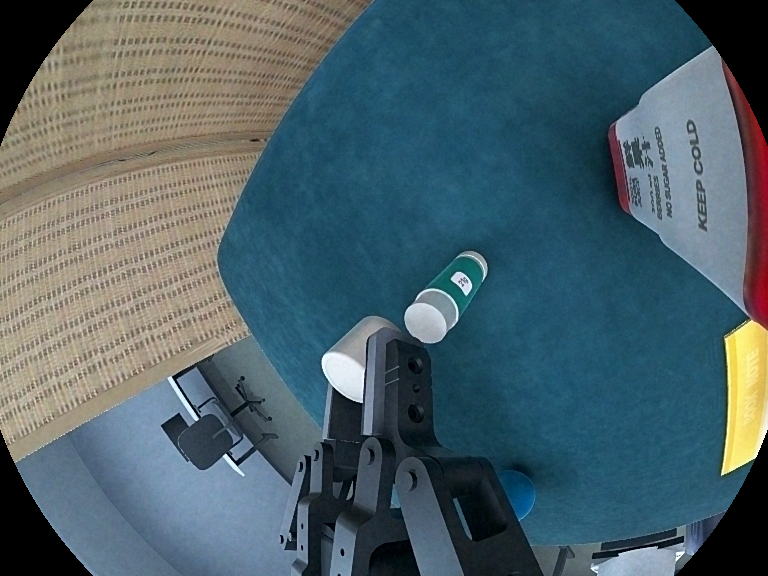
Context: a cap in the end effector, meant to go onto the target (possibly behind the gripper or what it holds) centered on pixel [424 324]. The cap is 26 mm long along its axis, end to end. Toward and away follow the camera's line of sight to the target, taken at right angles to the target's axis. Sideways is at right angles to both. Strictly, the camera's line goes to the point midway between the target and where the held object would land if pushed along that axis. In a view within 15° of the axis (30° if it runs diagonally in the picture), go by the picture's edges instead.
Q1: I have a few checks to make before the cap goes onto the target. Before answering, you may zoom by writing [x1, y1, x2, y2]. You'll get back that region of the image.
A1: [310, 250, 470, 410]
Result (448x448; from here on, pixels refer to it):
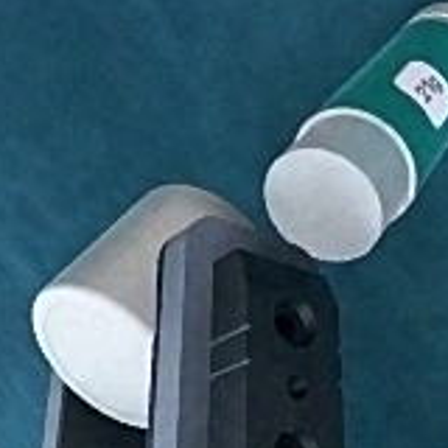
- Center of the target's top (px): (321, 207)
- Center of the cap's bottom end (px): (202, 254)
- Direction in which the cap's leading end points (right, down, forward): [0.50, -0.44, 0.75]
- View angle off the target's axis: 39°
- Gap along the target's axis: 21.4 mm
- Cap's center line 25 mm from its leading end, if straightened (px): (102, 349)
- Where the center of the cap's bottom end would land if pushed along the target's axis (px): (268, 189)
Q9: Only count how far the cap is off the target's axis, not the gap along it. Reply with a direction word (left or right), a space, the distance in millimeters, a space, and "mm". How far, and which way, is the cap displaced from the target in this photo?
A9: left 8.7 mm
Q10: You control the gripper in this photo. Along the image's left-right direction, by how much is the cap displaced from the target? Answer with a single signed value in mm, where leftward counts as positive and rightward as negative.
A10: +8.7 mm
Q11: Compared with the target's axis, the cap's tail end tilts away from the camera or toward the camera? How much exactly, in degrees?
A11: Away, 2°
